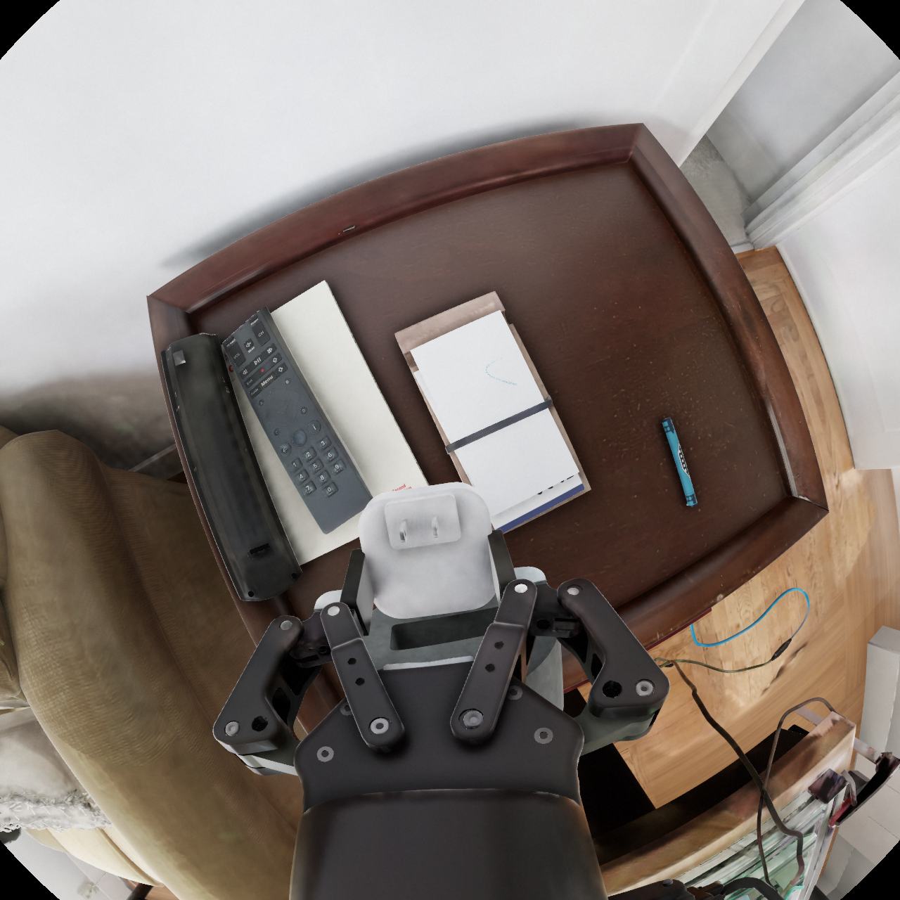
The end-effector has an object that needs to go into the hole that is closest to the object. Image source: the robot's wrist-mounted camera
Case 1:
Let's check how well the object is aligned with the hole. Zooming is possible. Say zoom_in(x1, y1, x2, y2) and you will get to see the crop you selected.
zoom_in(340, 470, 580, 710)
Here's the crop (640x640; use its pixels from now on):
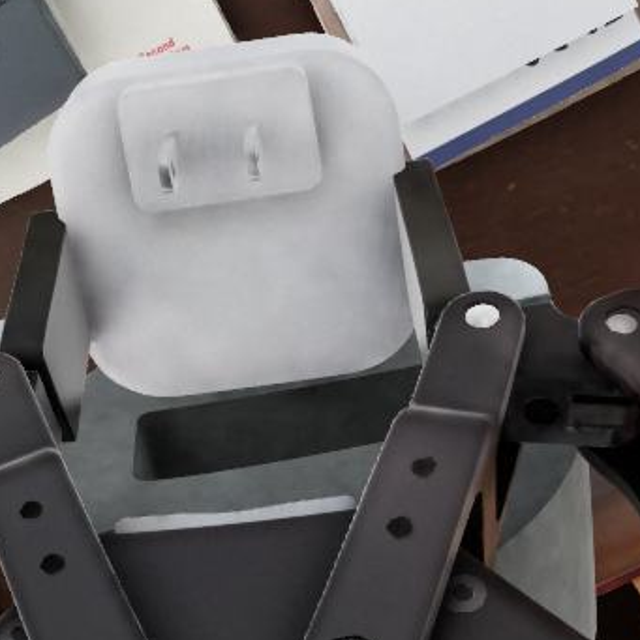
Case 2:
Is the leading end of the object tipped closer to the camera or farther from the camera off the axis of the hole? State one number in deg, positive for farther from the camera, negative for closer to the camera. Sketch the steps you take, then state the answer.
If it were straight, the object would be seen about 58° from end-on
It's seen about 61° from end-on
Its back end leans 61 - 58 = 3° farther from the camera, so its leading end points closer to the camera
So: -3
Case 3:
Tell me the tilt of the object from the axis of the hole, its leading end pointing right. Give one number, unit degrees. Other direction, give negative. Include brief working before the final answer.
Leading end at (261, 362)
50 mm back along its center line: (217, 109)
If it were straight, that would be at (205, 115)
The difference has a component of 12.5 px right
At about 5.89 px/mm, that's 12.5 / 5.89 = 2.1 mm
Its back end leans asin(2.1 / 50) = 2° that way, so its leading end points left
So: -2
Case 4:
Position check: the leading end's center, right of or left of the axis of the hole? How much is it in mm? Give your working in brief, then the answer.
Leading end at (261, 362), hole at (295, 422)
Gap along the axis ≈ 13.0 mm
Pushed straight in, it lands at (274, 417)
Its miss has a component of 20.3 px left
Scale that way ≈ 5.31 px/mm
Offset = 20.3 / 5.31 = 3.8 mm
So: 3.8 mm left
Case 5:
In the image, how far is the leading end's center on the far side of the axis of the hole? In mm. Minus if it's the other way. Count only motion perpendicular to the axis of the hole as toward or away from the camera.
3.0
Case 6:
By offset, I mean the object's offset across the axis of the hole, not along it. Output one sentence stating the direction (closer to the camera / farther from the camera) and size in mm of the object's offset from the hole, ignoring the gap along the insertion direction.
The object is 3.0 mm farther from the camera.
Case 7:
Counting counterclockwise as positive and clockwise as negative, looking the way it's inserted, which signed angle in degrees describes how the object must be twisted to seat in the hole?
2°
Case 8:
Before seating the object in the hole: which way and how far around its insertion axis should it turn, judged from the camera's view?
counterclockwise 2°
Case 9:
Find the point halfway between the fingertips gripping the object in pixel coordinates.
(238, 217)
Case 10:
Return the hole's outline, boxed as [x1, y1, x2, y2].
[129, 358, 470, 484]
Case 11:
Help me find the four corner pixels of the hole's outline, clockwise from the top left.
(138, 413), (447, 358), (470, 424), (129, 484)
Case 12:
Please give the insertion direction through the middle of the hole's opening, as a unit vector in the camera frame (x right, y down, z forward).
[0.18, 0.97, 0.18]
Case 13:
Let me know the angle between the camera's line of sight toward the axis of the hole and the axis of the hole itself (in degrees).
55
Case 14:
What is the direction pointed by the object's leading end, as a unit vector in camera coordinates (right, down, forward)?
[0.14, 0.98, 0.13]
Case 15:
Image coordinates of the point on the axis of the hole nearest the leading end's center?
(283, 366)
